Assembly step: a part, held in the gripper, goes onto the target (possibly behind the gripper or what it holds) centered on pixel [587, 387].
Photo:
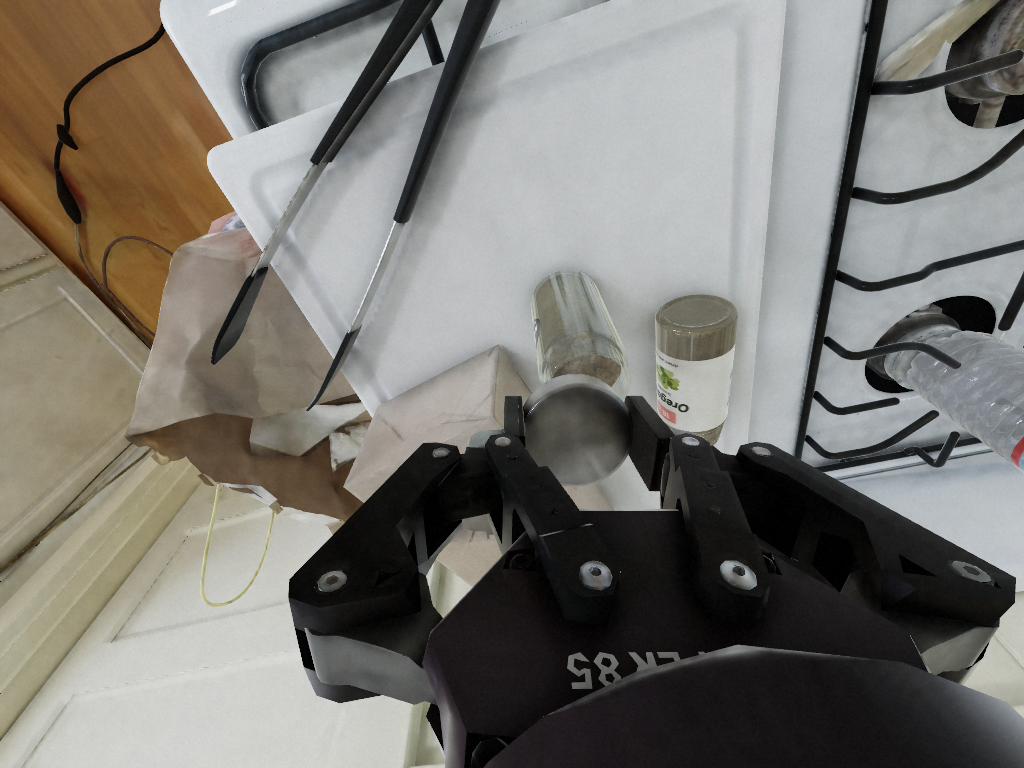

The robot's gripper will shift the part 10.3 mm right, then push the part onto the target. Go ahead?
No. Tilt the part's back end 6° left and 19° farther from the camera, pivoting on its leading end. Then make that move, and slide it straight on.
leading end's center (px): (572, 424)
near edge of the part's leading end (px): (558, 375)
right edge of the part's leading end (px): (624, 411)
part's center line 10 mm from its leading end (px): (576, 434)
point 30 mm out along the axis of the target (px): (600, 433)
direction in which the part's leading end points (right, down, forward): [-0.03, -0.29, 0.96]
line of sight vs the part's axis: 25°
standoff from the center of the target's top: 21.4 mm
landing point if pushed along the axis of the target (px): (566, 393)
